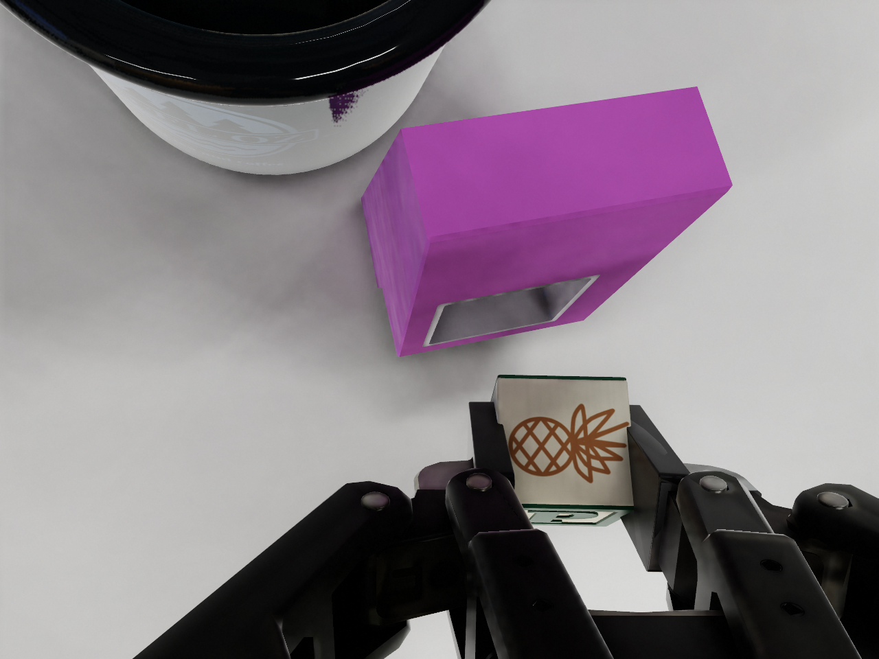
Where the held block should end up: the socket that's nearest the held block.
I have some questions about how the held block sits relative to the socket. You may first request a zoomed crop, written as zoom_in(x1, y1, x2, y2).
zoom_in(310, 110, 710, 510)
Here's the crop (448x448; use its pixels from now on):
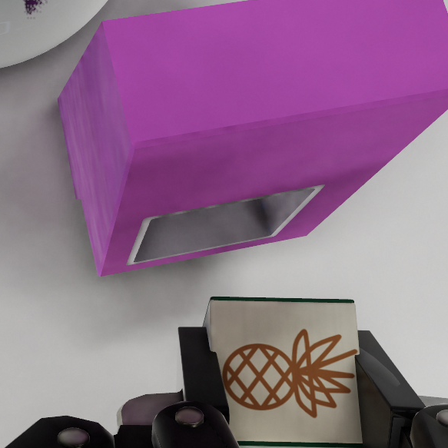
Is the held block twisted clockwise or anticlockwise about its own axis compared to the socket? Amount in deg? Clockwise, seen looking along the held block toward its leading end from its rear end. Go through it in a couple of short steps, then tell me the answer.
Across its leading end, its midline runs from (204, 317) to (338, 320)
Matched to the socket, that would run from (204, 315) to (336, 321)
So it's rolled about 5° anticlockwise
So: Anticlockwise, 5°
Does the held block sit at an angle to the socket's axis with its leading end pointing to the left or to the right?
Right
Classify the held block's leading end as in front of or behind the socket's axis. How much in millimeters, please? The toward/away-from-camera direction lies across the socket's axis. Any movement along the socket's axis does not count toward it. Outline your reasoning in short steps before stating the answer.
Leading end at (271, 318), socket at (217, 228)
Gap along the axis ≈ 20.3 mm
Pushed straight in, it lands at (247, 231)
Its miss has a component of 10.7 px away from the viewer
Scale that way ≈ 1.04 px/mm
Offset = 10.7 / 1.04 = 10.3 mm
So: Behind, 10.3 mm
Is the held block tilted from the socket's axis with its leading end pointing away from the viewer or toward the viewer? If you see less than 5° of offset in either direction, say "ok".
Away
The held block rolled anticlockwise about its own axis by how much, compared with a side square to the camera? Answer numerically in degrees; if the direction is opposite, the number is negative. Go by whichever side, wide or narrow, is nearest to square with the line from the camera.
-10
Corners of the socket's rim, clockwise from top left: (151, 219), (316, 188), (270, 235), (133, 262)
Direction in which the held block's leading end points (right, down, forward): [0.02, -0.93, 0.38]
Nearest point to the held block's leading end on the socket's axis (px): (241, 320)
